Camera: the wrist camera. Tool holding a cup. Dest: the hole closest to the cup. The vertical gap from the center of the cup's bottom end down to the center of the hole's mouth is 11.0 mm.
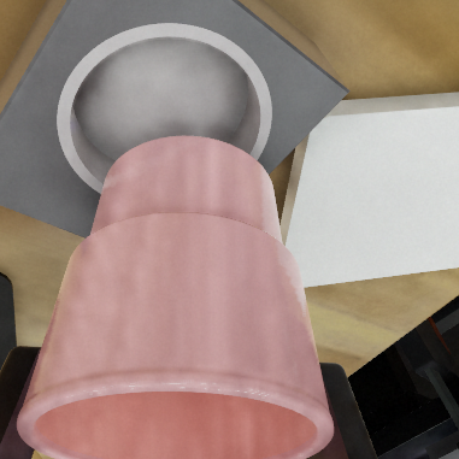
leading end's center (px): (189, 196)
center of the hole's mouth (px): (168, 129)
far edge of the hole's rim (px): (183, 199)
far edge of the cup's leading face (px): (201, 245)
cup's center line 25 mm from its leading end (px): (186, 272)
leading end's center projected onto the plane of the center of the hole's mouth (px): (184, 172)

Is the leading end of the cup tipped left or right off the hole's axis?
right

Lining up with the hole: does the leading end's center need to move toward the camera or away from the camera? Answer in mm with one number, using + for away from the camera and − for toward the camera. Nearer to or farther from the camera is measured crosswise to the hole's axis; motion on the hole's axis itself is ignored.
-15.6

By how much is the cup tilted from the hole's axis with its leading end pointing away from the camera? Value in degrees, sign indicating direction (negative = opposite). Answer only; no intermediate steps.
-8

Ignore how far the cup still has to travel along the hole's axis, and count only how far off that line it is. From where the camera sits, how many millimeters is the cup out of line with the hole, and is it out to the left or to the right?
1.9 mm, to the right

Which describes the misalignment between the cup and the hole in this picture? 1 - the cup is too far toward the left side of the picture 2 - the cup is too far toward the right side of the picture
2
